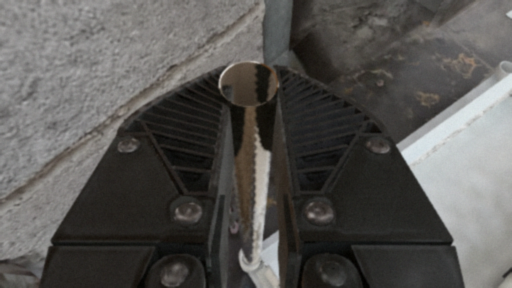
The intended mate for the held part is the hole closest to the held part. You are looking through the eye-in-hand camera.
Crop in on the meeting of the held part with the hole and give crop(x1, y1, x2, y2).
crop(200, 188, 300, 288)
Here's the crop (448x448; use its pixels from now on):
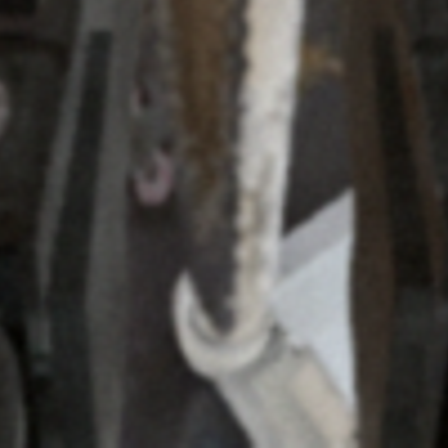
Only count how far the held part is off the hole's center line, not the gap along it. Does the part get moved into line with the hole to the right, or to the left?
left
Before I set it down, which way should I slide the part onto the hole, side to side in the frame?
Left
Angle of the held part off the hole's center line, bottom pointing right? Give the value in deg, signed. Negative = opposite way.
0
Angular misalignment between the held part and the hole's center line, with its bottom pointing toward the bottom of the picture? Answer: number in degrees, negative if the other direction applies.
3
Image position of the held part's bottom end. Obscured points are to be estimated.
[232, 303]
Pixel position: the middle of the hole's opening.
[224, 303]
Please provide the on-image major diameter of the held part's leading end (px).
83 px
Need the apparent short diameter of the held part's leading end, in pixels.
79 px
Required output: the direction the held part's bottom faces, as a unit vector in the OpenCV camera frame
[-0.01, 0.49, 0.87]
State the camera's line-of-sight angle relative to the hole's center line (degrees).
7°
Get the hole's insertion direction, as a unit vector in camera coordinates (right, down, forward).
[-0.02, 0.44, 0.90]
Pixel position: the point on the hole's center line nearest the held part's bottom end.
[224, 302]
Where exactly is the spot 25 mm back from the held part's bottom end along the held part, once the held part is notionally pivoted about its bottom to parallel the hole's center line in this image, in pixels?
[233, 285]
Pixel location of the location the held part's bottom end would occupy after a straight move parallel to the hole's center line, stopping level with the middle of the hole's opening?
[232, 305]
